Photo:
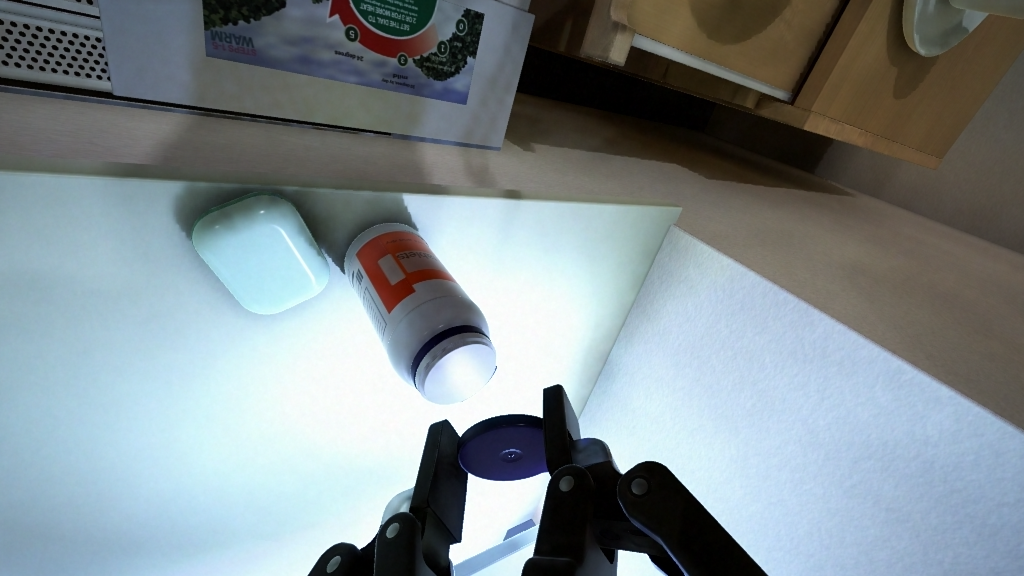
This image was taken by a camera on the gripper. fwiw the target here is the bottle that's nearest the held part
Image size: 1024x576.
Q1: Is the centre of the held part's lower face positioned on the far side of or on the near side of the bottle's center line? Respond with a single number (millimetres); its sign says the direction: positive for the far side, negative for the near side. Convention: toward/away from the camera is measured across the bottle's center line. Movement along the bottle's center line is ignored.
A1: -4
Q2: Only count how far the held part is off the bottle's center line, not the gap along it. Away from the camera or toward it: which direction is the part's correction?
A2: Away from the camera.
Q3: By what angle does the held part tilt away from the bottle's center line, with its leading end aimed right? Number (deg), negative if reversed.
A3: 26
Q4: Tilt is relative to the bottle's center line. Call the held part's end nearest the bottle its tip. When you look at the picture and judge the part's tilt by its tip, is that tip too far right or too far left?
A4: The tip is too far right.
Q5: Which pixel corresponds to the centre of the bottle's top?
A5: (462, 376)
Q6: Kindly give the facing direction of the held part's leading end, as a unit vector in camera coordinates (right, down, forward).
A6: [-0.07, -0.64, 0.76]
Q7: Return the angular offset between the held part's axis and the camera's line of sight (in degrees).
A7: 60°
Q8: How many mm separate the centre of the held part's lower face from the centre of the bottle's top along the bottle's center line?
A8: 42 mm
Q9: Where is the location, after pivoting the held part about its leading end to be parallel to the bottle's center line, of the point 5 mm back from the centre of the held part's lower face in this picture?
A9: (518, 455)
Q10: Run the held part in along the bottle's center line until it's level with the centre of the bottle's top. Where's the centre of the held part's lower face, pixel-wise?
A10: (462, 369)
